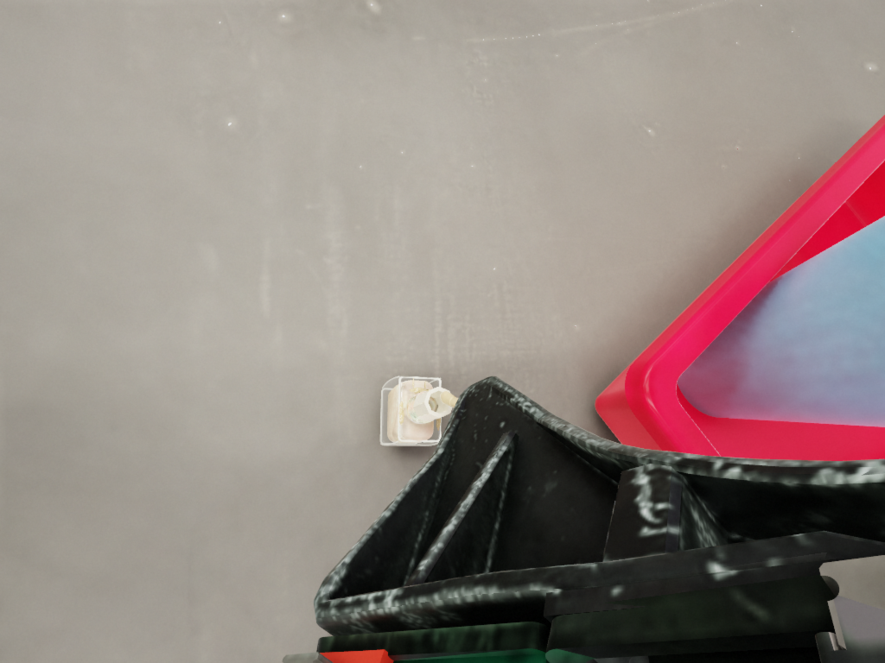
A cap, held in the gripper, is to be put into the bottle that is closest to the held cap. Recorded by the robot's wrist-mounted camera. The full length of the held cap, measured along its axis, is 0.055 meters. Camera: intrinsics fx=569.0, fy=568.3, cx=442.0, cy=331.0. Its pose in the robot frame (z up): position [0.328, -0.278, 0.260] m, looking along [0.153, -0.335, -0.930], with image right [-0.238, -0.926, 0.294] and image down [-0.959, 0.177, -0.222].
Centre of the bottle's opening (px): (439, 402)

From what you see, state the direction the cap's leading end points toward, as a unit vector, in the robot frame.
[0.35, 0.05, -0.94]

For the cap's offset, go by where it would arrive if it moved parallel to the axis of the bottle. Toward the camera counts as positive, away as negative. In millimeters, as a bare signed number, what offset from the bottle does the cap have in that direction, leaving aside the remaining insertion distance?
-0.8

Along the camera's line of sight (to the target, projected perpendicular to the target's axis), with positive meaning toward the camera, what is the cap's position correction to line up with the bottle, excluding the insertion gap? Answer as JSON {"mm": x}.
{"mm": 0.8}

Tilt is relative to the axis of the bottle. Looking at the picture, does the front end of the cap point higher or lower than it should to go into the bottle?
higher
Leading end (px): (442, 395)
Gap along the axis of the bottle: 3.2 mm

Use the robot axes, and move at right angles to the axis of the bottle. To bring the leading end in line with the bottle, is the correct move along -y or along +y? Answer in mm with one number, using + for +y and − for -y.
0.6
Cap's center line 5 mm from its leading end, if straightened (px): (446, 394)
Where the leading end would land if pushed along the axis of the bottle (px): (439, 396)
